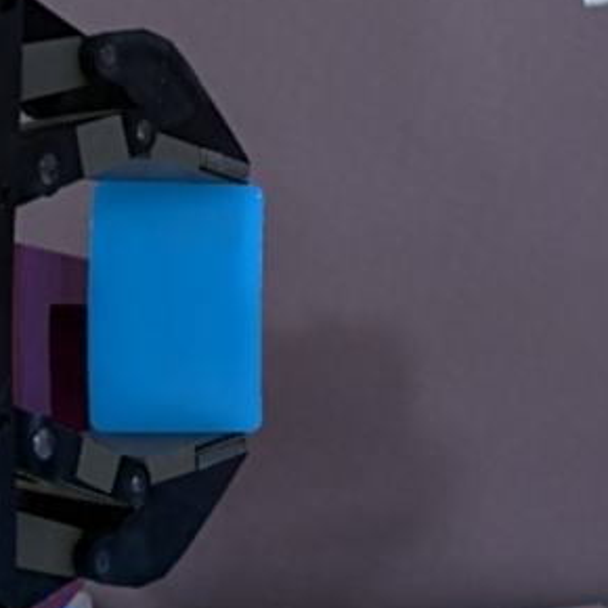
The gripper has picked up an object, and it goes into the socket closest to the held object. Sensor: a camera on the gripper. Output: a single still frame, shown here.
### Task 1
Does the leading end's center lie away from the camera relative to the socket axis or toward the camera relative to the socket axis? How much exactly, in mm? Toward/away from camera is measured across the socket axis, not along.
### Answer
3 mm toward
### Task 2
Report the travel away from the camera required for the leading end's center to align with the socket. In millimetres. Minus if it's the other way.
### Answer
3
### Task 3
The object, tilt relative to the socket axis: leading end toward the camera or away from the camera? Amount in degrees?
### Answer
7 degrees toward
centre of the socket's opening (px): (72, 423)
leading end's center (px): (97, 306)
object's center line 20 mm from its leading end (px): (185, 307)
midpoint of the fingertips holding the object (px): (193, 307)
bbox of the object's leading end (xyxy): [89, 181, 110, 431]
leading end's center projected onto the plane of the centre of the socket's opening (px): (68, 305)
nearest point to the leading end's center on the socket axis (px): (101, 424)
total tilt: 7 degrees
